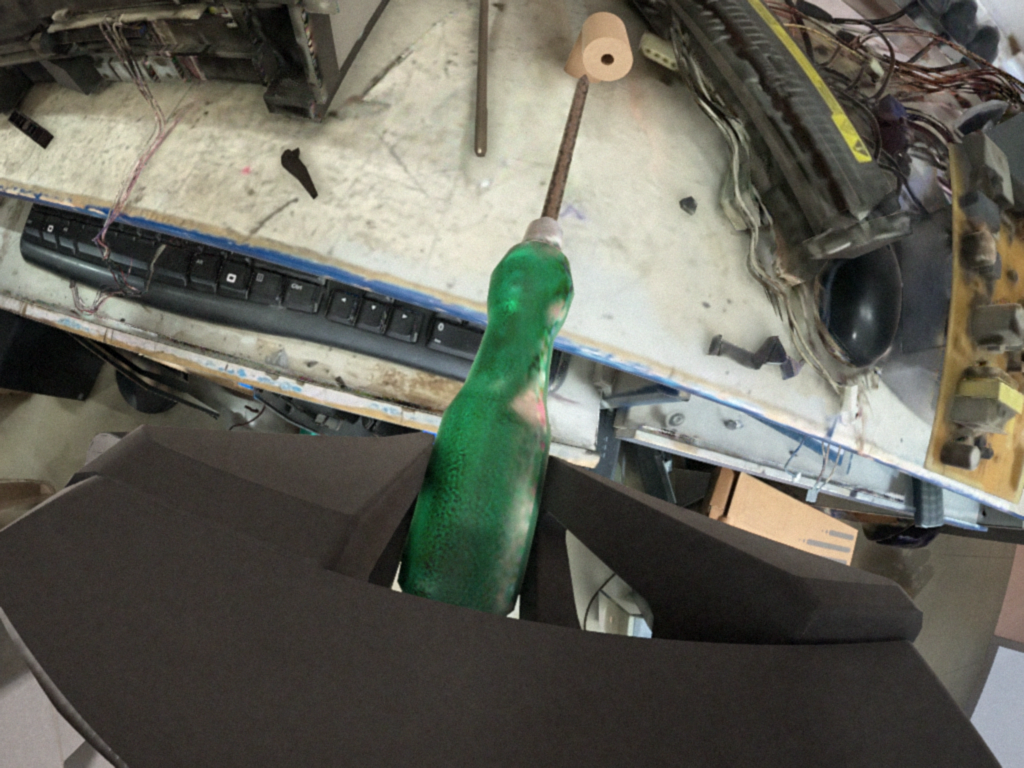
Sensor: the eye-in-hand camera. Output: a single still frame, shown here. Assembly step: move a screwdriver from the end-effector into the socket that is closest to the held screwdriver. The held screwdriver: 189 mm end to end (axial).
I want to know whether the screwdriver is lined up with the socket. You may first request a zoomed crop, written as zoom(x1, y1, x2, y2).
zoom(540, 20, 640, 120)
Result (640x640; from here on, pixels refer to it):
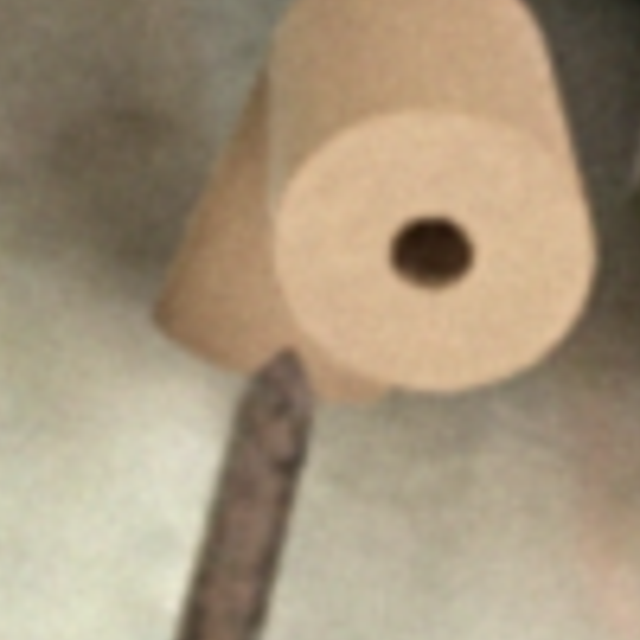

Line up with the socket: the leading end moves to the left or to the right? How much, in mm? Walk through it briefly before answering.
Leading end at [288, 358], socket at [431, 253]
Gap along the axis ≈ 19.6 mm
Pushed straight in, it lands at [288, 255]
Its miss has a component of 143.4 px to the left
Scale that way ≈ 14.79 px/mm
Offset = 143.4 / 14.79 = 9.7 mm
Answer: 9.7 mm right

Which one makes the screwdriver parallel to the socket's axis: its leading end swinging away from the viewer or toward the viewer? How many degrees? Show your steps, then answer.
Leading end at [288, 358]
30 mm back along its center line: [231, 589]
If it were straight, that would be at [287, 555]
The difference has a component of 34.6 px away from the viewer
At about 15.44 px/mm, that's 34.6 / 15.44 = 2.2 mm
Its tail end leans asin(2.2 / 30) = 4° that way, so its leading end points toward the viewer
Answer: 4° away

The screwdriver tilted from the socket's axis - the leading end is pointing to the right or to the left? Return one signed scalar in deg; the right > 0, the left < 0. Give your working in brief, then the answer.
Leading end at [288, 358]
30 mm back along its center line: [231, 589]
If it were straight, that would be at [287, 555]
The difference has a component of 58.6 px to the left
At about 18.1 px/mm, that's 58.6 / 18.1 = 3.2 mm
Its tail end leans asin(3.2 / 30) = 6° that way, so its leading end points to the right
Answer: 6

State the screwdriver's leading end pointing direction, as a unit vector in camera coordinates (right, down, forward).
[0.21, -0.89, 0.41]

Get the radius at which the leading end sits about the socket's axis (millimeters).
9.7
